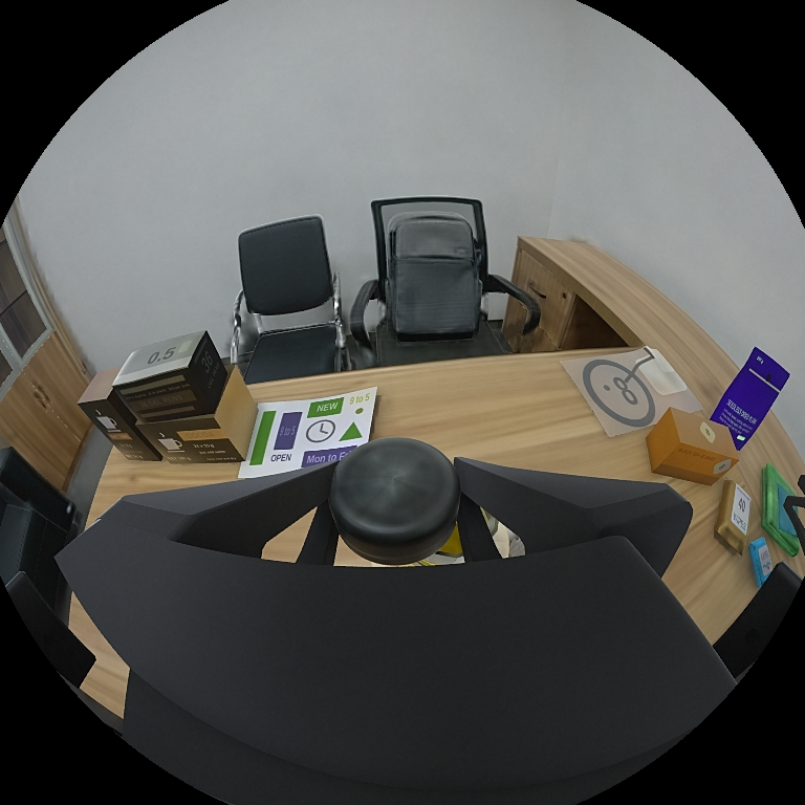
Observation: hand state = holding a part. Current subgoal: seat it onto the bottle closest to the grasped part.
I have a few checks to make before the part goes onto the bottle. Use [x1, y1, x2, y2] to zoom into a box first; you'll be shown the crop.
[280, 300, 610, 630]
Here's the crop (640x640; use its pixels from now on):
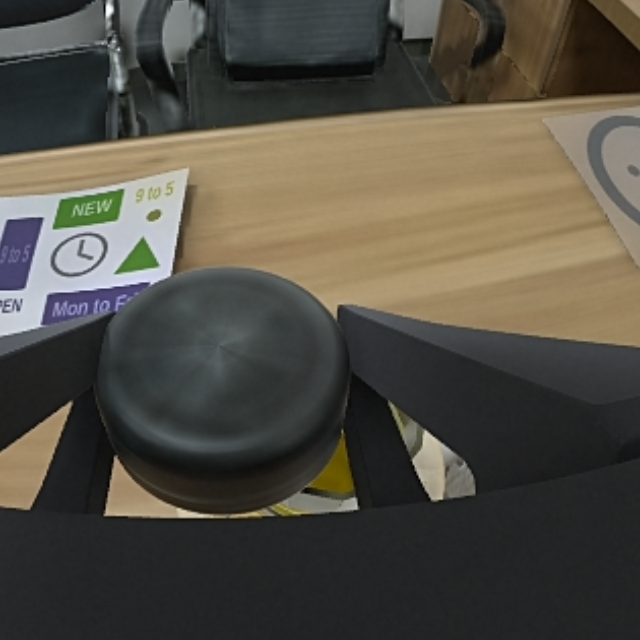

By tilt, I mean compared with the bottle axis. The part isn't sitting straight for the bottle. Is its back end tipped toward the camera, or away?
Away

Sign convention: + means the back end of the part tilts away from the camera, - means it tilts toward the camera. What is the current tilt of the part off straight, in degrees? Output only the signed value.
+11

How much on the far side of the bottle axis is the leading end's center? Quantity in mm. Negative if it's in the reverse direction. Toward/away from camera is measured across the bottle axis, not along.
-5

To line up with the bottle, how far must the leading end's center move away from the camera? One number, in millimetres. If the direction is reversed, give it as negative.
+5

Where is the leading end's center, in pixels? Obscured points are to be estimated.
(225, 409)

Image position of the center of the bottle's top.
(335, 409)

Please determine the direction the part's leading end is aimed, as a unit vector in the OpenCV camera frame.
[0.04, 0.81, 0.59]

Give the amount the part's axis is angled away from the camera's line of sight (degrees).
33°

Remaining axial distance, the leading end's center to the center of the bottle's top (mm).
6 mm

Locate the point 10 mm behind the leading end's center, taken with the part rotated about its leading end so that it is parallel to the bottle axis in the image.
(222, 387)

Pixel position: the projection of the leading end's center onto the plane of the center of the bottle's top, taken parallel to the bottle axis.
(226, 422)

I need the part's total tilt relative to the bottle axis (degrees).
11°
